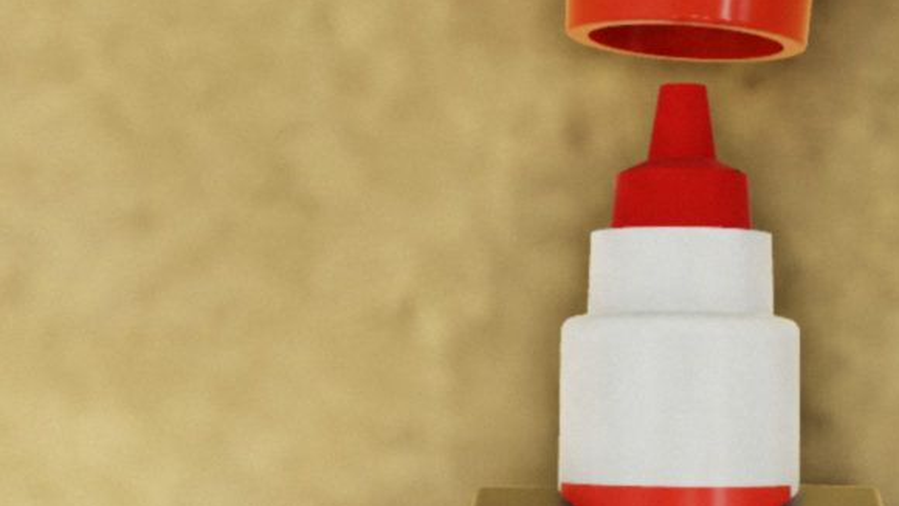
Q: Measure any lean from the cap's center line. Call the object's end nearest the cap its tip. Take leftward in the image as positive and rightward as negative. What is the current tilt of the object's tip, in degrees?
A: 3°
